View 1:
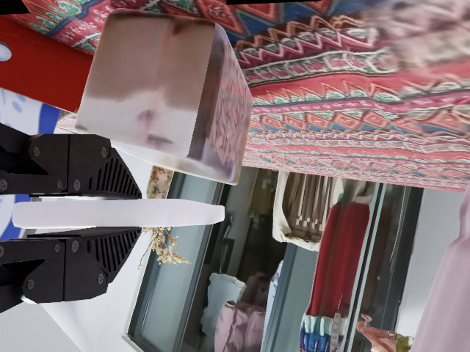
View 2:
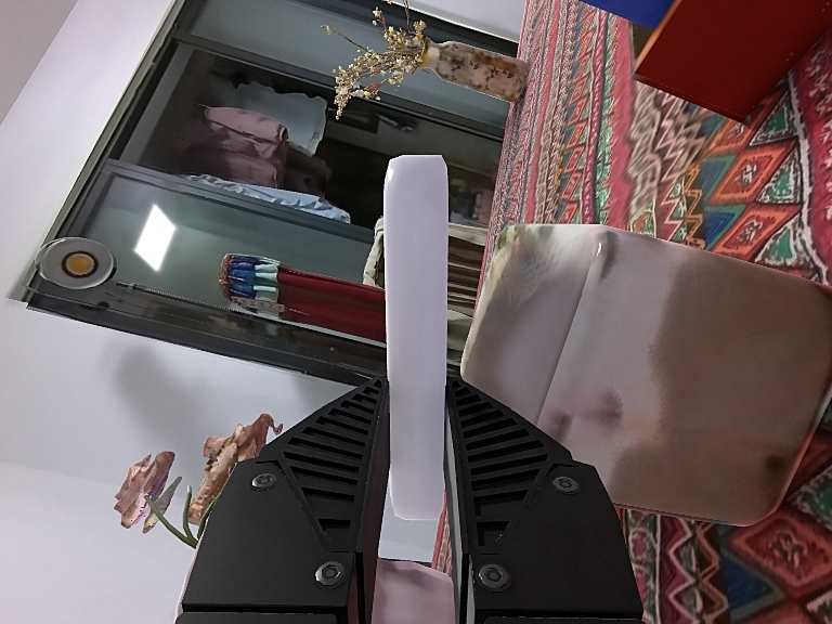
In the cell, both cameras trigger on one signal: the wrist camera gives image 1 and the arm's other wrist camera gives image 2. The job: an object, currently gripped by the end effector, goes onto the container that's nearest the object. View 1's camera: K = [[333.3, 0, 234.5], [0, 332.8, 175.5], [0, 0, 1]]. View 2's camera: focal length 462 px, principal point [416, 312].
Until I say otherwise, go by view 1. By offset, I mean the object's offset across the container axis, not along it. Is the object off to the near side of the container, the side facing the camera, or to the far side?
near
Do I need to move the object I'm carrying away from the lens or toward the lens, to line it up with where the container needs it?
I need to move it away from the lens.
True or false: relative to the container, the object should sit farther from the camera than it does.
True
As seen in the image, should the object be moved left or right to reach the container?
Right
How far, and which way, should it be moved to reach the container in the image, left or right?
19.1 mm right
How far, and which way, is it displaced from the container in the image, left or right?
19.1 mm left
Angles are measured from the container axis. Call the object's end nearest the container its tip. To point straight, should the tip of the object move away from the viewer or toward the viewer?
toward
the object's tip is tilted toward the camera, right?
no
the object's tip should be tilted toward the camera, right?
yes
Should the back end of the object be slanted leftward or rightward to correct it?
It should be slanted leftward.
